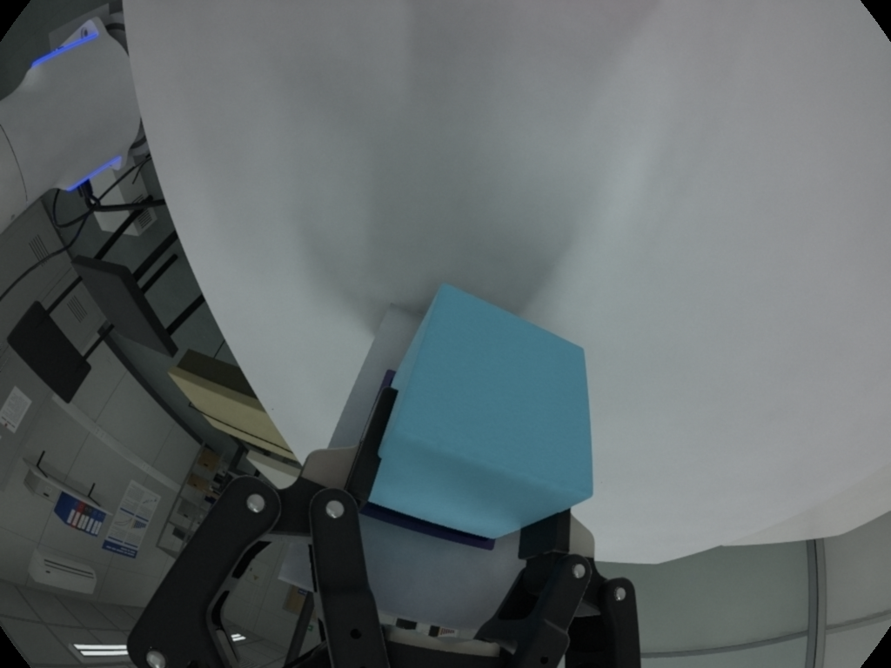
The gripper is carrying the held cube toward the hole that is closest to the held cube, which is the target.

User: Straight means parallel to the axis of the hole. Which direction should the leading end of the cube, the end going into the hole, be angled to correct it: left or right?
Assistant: right
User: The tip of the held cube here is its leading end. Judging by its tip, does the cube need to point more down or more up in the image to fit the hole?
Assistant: up
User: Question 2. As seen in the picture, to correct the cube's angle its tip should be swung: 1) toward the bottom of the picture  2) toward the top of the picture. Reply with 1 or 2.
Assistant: 2
